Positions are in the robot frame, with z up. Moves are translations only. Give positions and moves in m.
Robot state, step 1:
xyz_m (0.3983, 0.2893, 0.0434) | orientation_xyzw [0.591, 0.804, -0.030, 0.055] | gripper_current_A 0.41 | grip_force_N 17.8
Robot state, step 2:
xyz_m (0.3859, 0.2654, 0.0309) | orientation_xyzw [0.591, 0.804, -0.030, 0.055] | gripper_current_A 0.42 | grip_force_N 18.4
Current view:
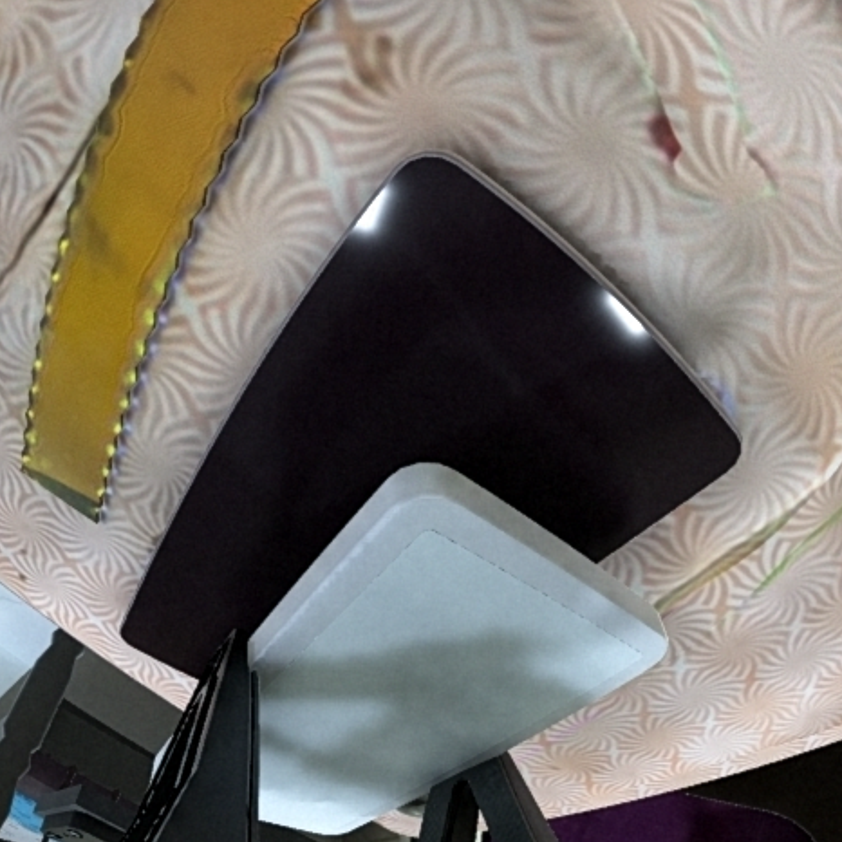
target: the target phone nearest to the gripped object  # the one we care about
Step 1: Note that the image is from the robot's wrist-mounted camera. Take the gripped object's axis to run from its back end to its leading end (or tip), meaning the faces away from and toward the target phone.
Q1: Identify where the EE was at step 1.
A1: (0.3983, 0.2893, 0.0434)
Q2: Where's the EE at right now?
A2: (0.3859, 0.2654, 0.0309)
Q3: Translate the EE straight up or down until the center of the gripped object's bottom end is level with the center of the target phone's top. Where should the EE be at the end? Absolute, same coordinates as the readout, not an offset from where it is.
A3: (0.3859, 0.2654, 0.0097)
